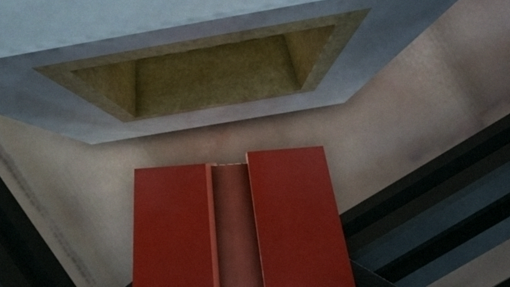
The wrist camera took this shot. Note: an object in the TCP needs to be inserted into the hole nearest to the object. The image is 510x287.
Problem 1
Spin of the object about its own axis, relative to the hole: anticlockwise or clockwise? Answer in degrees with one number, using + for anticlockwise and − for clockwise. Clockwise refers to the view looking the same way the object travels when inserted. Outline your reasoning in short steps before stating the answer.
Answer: Across its leading end, its midline runs from (152, 163) to (309, 146)
Matched to the hole, that would run from (151, 163) to (308, 146)
So it's rolled about 1° anticlockwise
Answer: 1
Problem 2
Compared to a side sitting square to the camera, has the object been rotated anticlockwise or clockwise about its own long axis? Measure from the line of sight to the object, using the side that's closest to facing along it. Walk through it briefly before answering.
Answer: Across its leading end, its midline runs from (152, 163) to (309, 146)
Square to the camera, that would run from (150, 163) to (307, 147)
So it's rolled about 4° anticlockwise
Answer: anticlockwise
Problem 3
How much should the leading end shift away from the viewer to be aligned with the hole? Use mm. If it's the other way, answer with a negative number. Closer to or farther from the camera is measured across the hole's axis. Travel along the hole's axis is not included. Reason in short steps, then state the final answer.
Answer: Leading end at (228, 155), hole at (210, 82)
Gap along the axis ≈ 14.3 mm
Pushed straight in, it lands at (221, 103)
Its miss has a component of 22.2 px away from the viewer
Scale that way ≈ 1.88 px/mm
Offset = 22.2 / 1.88 = 11.8 mm
Answer: -11.8
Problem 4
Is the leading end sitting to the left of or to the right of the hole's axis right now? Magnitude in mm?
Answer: 1.8 mm right
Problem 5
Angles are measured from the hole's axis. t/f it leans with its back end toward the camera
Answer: false
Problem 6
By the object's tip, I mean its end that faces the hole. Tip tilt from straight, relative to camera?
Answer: 8° toward the camera.
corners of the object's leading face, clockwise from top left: (134, 163), (322, 143), (299, 148), (165, 163)
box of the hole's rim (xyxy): [68, 24, 336, 117]
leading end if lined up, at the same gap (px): (219, 145)
